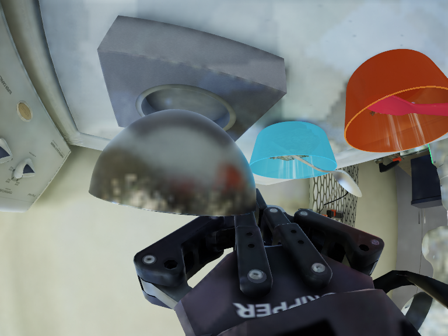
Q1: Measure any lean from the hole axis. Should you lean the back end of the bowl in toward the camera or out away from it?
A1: toward
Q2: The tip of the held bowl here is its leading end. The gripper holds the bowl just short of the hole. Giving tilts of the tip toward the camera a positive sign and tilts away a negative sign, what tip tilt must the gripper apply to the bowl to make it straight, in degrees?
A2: -11.9°
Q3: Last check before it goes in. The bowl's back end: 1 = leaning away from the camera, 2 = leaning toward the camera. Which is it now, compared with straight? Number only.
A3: 1
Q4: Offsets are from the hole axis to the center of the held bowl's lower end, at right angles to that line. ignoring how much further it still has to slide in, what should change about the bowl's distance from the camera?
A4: make it farther
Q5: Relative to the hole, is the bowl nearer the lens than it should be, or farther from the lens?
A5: Nearer
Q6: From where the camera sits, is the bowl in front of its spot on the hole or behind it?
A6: in front
